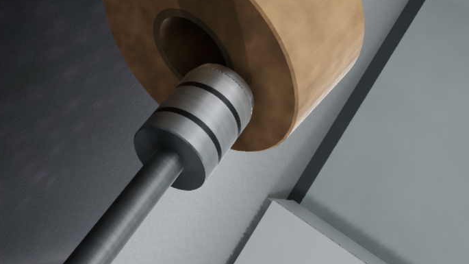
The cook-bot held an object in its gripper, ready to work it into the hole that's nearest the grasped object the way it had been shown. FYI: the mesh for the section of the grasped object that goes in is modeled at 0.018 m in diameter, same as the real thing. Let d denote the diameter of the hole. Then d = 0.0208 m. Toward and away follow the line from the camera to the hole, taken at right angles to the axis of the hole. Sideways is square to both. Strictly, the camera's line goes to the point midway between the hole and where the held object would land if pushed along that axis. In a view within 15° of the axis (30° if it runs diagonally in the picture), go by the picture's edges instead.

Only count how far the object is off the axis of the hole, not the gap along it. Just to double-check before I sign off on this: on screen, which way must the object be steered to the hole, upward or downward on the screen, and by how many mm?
Upward, 11.3 mm
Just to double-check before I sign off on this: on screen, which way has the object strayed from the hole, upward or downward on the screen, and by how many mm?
Downward, 11.3 mm
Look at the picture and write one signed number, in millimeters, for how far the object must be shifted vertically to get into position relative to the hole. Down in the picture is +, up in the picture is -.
-11.3 mm
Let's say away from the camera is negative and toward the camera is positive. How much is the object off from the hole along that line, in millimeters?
+3.4 mm
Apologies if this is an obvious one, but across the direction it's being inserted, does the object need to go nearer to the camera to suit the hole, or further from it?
further
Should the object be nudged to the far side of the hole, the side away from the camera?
Yes
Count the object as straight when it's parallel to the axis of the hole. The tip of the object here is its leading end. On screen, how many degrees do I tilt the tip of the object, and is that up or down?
6.5°, down
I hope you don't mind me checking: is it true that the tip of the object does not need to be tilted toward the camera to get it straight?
No
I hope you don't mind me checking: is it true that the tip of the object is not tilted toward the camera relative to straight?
Yes
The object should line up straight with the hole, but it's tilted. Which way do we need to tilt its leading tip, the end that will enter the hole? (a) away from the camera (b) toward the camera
b
